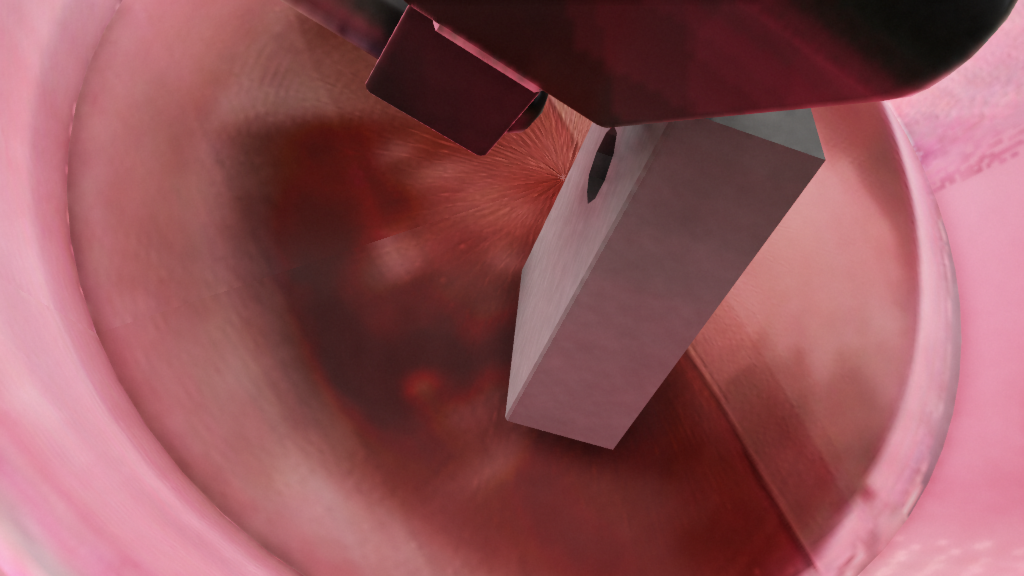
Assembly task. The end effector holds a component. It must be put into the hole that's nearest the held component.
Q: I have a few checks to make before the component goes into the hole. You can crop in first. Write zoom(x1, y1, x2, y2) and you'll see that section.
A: zoom(300, 0, 730, 430)
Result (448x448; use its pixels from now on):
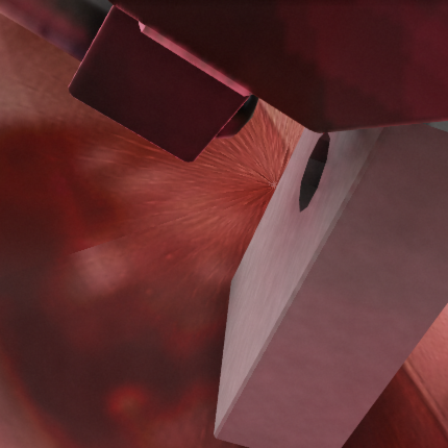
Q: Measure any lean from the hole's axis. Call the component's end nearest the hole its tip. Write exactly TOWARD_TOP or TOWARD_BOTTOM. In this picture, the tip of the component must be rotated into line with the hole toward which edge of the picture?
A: TOWARD_TOP
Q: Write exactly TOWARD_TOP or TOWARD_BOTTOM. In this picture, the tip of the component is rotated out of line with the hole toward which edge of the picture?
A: TOWARD_BOTTOM
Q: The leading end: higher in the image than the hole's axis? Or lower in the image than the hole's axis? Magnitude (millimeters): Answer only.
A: 5.3 mm higher
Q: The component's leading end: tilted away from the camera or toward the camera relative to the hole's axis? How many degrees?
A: 3 degrees away
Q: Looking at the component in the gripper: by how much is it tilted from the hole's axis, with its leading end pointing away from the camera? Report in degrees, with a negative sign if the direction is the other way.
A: 3
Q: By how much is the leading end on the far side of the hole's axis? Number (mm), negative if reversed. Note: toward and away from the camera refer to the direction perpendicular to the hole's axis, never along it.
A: -6.0
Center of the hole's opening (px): (313, 171)
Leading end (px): (252, 116)
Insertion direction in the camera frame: [0.94, 0.28, 0.16]
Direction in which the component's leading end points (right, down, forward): [0.85, 0.47, 0.24]
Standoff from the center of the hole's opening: 13.4 mm
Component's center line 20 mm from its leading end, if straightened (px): (130, 75)
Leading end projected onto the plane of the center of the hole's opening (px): (331, 143)
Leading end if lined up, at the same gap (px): (237, 146)
